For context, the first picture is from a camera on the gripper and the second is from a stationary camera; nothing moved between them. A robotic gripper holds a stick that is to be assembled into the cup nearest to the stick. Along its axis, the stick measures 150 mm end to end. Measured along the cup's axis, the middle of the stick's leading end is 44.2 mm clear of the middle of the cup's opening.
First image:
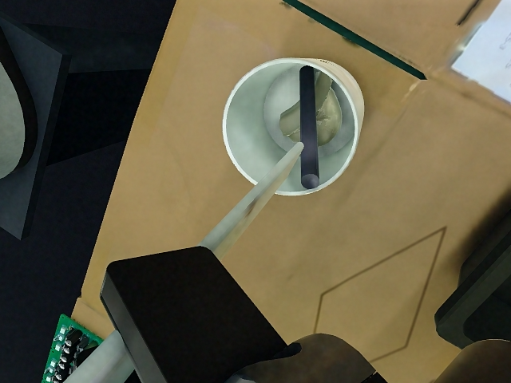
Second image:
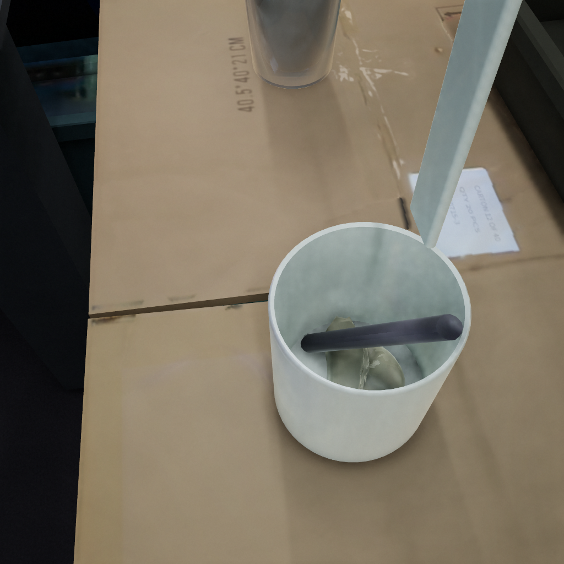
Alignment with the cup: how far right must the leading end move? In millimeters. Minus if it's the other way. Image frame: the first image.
-12.9
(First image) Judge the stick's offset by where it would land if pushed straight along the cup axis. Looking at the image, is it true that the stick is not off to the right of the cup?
No
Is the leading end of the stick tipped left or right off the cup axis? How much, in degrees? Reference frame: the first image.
1° right
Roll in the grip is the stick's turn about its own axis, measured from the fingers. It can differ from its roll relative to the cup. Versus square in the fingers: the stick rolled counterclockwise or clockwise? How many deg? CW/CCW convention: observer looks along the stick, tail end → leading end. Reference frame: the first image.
2° clockwise
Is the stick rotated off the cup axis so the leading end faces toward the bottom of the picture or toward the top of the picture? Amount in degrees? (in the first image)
0°
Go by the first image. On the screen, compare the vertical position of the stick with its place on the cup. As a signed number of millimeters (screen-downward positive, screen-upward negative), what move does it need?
-5.8 mm
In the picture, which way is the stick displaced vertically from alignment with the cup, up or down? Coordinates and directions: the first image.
Down
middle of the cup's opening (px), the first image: (286,130)
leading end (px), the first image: (291,160)
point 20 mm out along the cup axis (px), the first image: (278,137)
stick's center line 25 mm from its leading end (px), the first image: (278,175)
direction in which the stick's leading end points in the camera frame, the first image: [0.31, -0.33, 0.89]
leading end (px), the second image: (422,226)
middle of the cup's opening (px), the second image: (368,299)
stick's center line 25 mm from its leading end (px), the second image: (436,177)
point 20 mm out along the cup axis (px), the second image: (374,272)
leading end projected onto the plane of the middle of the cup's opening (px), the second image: (401,294)
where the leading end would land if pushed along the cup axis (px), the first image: (307,141)
